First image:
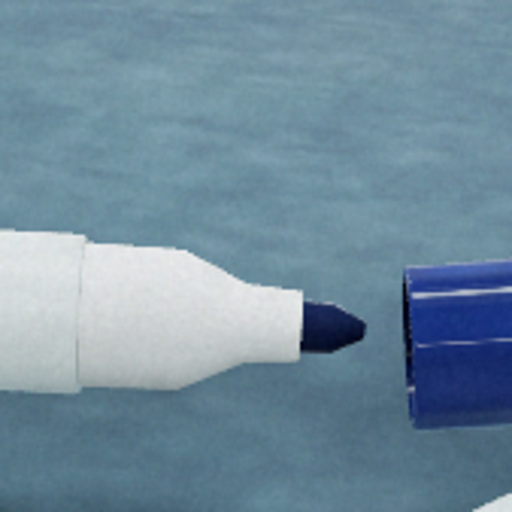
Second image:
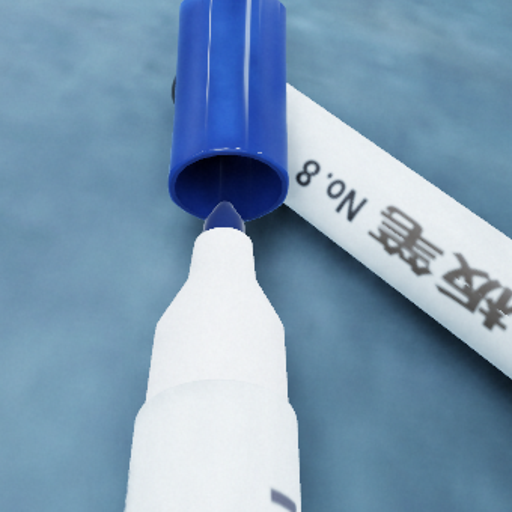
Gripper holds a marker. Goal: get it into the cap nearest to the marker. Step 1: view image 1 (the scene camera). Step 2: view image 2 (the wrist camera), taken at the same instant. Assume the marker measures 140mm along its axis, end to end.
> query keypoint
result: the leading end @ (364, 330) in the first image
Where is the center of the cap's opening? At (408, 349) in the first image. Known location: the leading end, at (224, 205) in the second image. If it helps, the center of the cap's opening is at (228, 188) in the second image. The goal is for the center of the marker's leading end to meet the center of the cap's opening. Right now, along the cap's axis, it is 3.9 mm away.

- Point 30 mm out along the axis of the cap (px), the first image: (85, 370)
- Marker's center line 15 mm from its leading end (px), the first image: (202, 321)
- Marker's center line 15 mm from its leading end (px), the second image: (220, 317)
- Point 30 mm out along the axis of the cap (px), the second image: (222, 448)
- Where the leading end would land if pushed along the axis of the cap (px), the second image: (225, 178)
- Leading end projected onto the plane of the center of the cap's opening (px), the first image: (407, 327)

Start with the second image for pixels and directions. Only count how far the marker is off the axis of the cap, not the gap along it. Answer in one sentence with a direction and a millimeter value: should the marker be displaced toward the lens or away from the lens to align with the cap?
It should be displaced 2.0 mm away from the lens.

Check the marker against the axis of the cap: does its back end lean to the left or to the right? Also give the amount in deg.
0 degrees

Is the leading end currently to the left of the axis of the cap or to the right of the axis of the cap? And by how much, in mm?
0.4 mm left

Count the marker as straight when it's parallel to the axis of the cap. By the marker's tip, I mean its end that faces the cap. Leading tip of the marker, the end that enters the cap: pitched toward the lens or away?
Away
